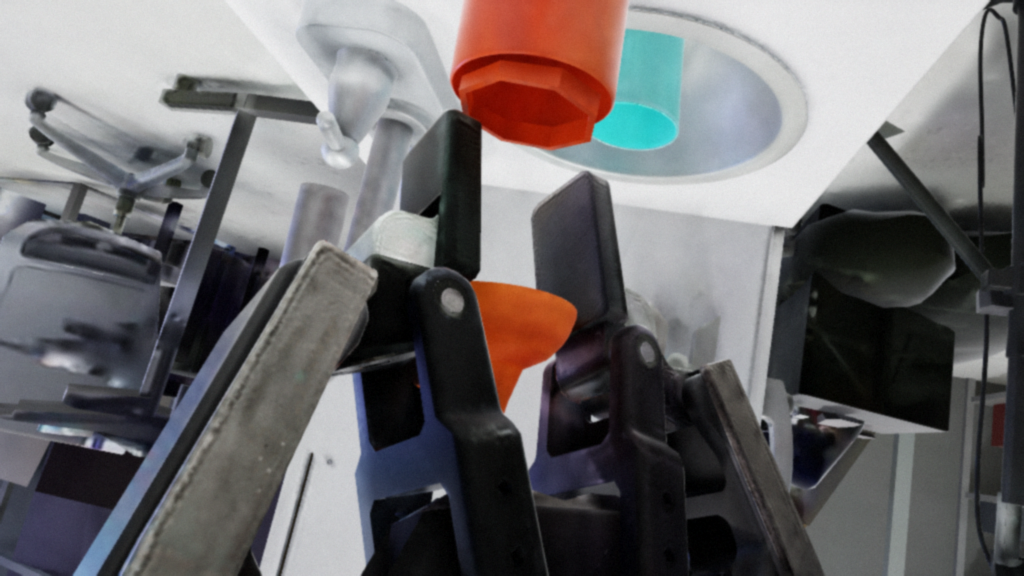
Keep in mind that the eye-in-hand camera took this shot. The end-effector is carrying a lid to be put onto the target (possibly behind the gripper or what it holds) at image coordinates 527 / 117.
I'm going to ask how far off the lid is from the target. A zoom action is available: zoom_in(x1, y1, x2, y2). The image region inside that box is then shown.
zoom_in(330, 0, 780, 450)
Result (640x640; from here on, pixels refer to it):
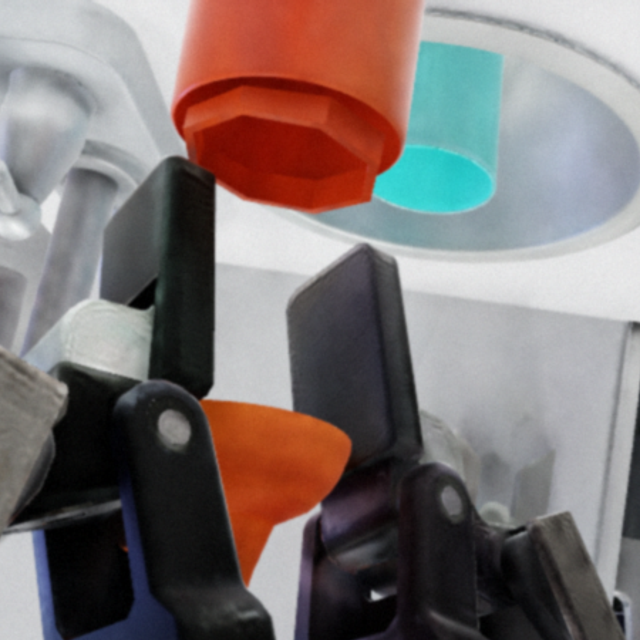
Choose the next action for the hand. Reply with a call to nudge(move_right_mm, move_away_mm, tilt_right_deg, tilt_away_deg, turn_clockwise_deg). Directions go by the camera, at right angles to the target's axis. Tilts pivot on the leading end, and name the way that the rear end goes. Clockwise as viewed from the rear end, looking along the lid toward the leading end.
nudge(-1.7, -12.6, -5, 6, 0)
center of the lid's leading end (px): (233, 433)
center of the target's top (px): (280, 166)
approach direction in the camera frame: [0.20, -0.96, 0.20]
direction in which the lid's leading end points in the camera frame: [0.11, -0.95, 0.31]
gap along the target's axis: 37.3 mm
